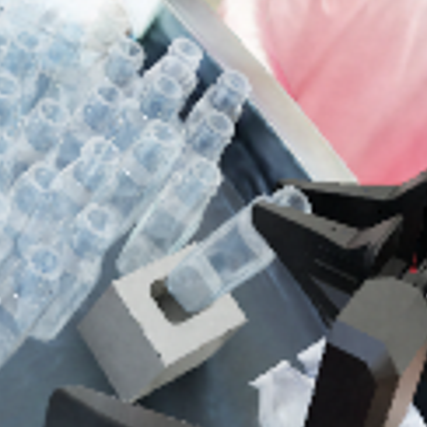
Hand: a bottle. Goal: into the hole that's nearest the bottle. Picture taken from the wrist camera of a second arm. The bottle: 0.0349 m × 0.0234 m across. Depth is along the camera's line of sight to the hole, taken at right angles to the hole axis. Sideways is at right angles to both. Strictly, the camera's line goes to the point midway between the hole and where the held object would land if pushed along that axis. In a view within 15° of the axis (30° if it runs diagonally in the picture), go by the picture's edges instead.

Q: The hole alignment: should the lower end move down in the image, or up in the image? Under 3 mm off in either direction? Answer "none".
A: none
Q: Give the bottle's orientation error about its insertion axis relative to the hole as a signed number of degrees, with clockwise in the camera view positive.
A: -15°
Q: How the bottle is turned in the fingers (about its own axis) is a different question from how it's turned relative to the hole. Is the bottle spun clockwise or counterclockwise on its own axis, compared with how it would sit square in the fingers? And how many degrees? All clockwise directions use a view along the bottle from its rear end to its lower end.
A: counterclockwise, 4°
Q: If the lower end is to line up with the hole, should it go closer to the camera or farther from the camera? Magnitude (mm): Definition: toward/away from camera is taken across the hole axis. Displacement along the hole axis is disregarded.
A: Can't tell exactly from this view: probably between 14.0 mm closer and 3.0 mm closer. A closer look or another angle would help.
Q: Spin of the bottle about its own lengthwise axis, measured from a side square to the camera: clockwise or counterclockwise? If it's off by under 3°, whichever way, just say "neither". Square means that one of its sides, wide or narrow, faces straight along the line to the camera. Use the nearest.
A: counterclockwise
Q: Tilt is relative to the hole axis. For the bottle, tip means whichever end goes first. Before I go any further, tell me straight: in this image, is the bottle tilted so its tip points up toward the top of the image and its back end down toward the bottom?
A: Yes
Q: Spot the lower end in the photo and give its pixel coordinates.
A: (192, 281)
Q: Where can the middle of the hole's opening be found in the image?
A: (182, 294)
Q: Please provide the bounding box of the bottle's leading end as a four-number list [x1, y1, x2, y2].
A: [165, 250, 218, 313]
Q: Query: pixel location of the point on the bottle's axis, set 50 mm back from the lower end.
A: (254, 237)
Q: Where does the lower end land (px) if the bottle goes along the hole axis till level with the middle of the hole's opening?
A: (187, 287)
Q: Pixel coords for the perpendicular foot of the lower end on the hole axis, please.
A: (187, 289)
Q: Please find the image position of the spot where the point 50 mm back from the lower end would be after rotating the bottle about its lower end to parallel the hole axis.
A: (242, 223)
